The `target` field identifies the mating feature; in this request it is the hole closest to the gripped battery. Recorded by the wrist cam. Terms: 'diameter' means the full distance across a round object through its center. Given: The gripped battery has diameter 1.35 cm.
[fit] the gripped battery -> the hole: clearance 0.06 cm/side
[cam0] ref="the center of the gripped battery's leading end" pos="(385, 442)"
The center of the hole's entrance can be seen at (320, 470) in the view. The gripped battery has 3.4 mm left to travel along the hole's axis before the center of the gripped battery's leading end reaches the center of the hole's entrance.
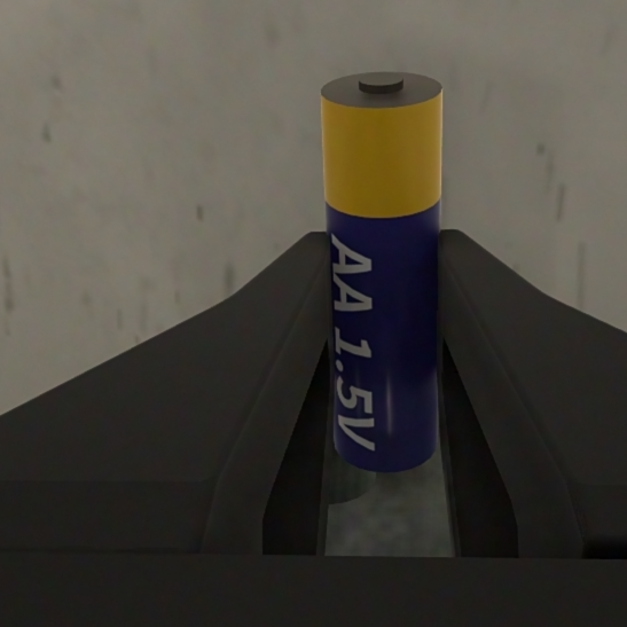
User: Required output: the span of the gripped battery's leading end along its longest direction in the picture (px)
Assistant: 103
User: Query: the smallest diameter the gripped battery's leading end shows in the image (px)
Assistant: 61
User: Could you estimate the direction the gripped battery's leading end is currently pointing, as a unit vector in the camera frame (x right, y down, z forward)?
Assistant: [0.06, 0.89, 0.45]
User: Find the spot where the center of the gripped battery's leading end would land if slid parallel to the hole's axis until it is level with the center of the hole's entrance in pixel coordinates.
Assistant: (383, 464)
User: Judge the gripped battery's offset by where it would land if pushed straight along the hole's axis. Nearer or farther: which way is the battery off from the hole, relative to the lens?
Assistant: Farther
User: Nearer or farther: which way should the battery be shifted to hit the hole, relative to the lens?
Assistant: Nearer
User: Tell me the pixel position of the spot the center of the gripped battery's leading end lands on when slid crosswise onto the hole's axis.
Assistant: (321, 449)
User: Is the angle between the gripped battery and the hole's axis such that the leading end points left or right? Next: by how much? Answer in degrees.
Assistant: 4.8° right
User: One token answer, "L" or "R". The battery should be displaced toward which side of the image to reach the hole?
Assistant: L
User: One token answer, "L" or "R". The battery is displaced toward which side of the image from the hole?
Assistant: R
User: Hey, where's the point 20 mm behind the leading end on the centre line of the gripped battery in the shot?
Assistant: (383, 311)
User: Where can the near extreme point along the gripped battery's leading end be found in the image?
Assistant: (384, 474)
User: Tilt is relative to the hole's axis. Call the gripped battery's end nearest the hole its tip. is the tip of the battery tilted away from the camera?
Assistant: yes
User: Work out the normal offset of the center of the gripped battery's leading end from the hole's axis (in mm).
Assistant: 9
